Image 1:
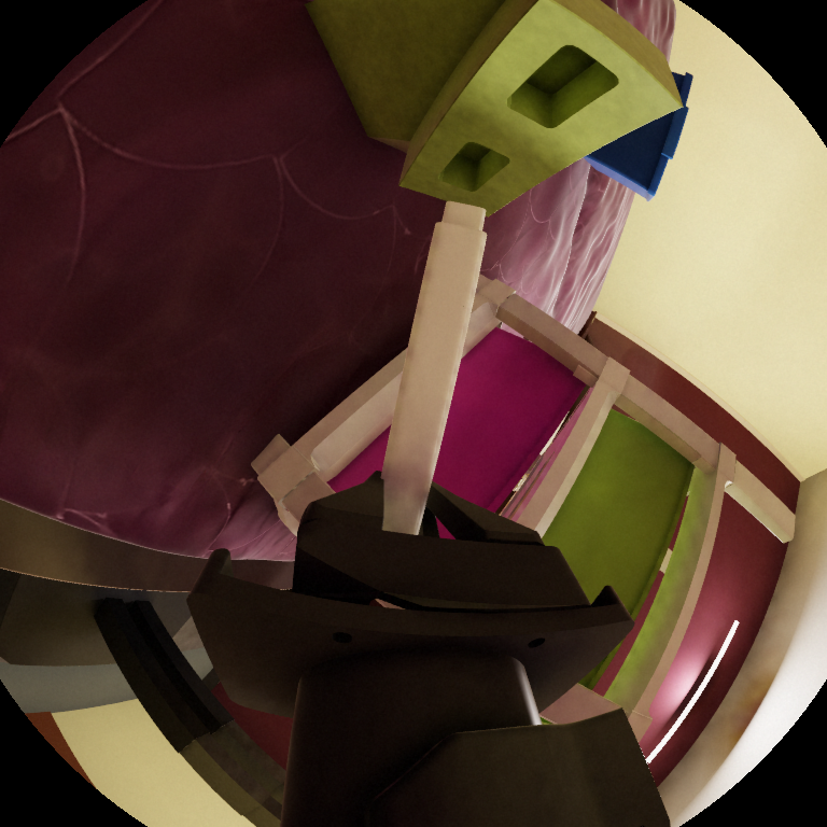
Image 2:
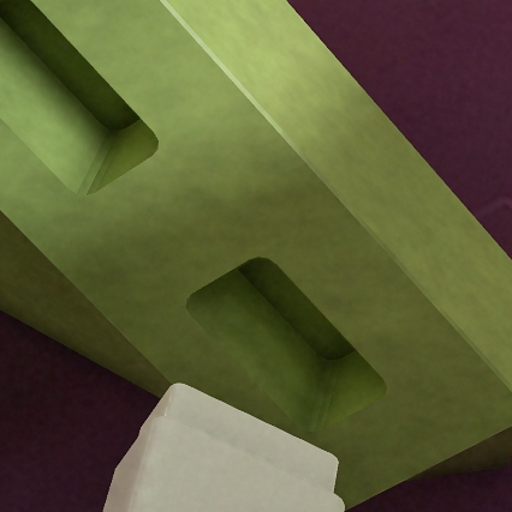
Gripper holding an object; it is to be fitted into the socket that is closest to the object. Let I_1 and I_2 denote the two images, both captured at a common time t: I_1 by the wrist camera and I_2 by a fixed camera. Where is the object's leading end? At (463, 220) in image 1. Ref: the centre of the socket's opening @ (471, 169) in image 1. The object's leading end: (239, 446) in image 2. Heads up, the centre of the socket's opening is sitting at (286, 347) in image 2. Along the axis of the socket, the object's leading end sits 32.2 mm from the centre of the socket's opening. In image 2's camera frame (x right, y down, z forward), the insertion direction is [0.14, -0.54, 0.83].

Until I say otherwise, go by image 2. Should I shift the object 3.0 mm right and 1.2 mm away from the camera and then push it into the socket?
Not yet. Swing the object's tail end 3° left and 3° toward the camera, pivoting on its leading end. Turn it 21° clockwise, as seen from its tail end. Then make that move, and slide it straight in.
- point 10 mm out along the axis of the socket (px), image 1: (468, 184)
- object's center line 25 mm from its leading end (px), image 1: (452, 271)
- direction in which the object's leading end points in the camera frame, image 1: [0.21, -0.96, -0.17]
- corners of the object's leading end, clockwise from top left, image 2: (175, 379), (342, 459), (300, 511), (136, 434)
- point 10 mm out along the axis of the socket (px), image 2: (277, 379)
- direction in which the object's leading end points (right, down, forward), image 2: [0.09, -0.59, 0.80]
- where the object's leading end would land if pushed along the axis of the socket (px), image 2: (273, 337)
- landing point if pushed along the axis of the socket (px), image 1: (473, 165)
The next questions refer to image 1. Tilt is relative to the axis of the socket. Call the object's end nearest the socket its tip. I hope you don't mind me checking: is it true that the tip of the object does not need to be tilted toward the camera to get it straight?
Yes
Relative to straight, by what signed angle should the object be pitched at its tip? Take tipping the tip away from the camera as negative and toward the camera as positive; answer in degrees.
-4°
